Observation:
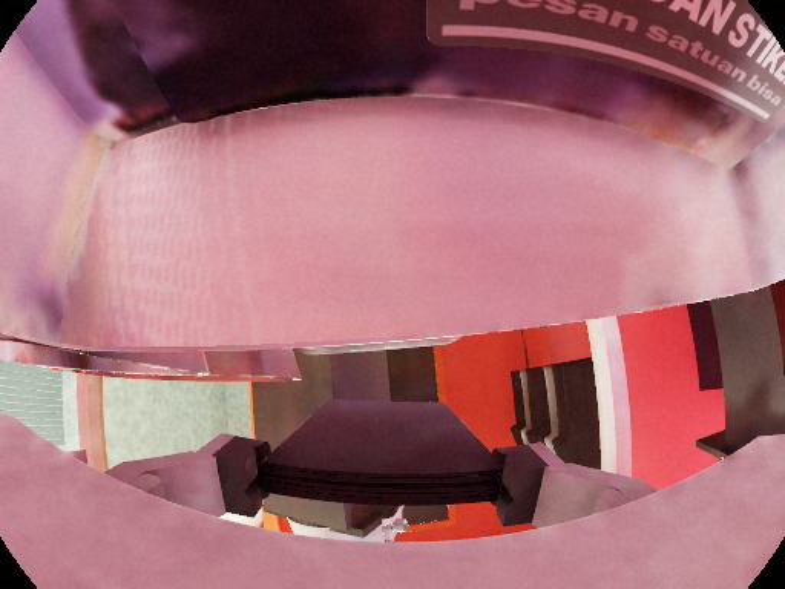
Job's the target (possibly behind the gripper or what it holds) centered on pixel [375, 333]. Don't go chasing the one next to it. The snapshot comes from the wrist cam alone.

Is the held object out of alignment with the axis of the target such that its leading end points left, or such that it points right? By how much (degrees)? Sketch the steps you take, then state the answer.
Leading end at [384, 424]
10 mm back along its center line: [383, 448]
If it were straight, that would be at [386, 449]
The difference has a component of 2.8 px left
At about 2.54 px/mm, that's 2.8 / 2.54 = 1.1 mm
Its back end leans asin(1.1 / 10) = 6° that way, so its leading end points right
So: right, 6°
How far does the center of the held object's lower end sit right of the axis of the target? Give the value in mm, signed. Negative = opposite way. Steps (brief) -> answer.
Leading end at [384, 424], target at [375, 333]
Gap along the axis ≈ 37.9 mm
Pushed straight on, it lands at [376, 330]
Its miss has a component of 1.5 px right
Scale that way ≈ 2.42 px/mm
Offset = 1.5 / 2.42 = 0.6 mm
So: 0.6
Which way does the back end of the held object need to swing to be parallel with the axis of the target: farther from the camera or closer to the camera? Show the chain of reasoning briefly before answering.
If it were straight, the held object would be seen about 97° from end-on
It's seen about 105° from end-on
Its back end leans 105 - 97 = 8° farther from the camera, so its leading end points closer to the camera
So: closer
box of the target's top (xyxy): [167, 263, 569, 355]
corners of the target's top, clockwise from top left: [167, 296], [569, 263], [454, 343], [305, 355]
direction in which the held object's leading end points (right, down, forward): [0.03, -0.99, 0.14]
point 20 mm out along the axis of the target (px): [379, 380]
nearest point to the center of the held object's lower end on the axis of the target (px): [382, 422]
